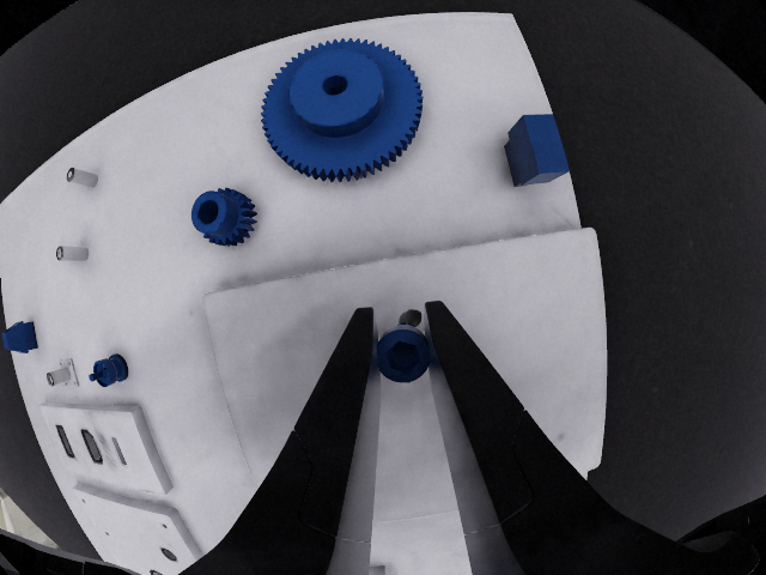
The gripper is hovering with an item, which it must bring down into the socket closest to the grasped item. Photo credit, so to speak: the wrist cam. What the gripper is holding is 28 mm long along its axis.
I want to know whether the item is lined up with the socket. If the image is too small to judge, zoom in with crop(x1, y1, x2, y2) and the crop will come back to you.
crop(340, 250, 460, 370)
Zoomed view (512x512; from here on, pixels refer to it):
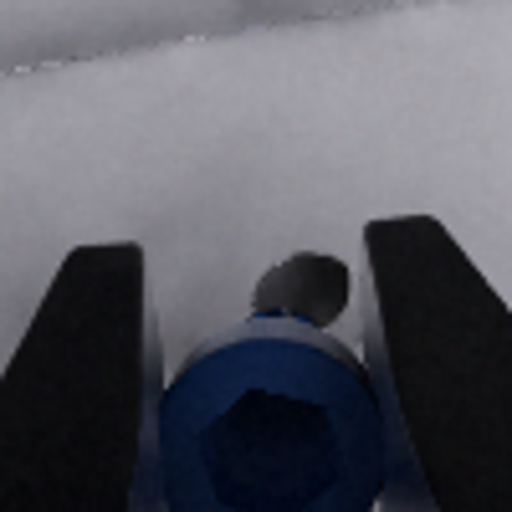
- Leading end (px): (278, 362)
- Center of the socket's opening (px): (310, 310)
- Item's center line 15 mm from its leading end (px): (273, 405)
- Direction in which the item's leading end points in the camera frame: [0.09, -0.03, 1.00]
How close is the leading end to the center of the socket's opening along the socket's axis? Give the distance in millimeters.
Can't tell exactly when looking along the axis: probably 5 to 17 mm. A side view would help.
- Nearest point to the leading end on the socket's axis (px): (316, 326)
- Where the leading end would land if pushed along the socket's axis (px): (274, 344)
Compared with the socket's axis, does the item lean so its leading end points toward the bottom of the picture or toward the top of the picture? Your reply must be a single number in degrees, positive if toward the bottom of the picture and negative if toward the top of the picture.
+1
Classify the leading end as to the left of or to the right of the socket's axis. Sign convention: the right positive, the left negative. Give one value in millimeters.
-2.7
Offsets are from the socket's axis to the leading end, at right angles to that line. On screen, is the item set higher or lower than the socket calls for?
lower
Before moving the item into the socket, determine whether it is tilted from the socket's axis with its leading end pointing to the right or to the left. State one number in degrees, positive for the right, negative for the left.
+4
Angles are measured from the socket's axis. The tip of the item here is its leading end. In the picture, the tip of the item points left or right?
right
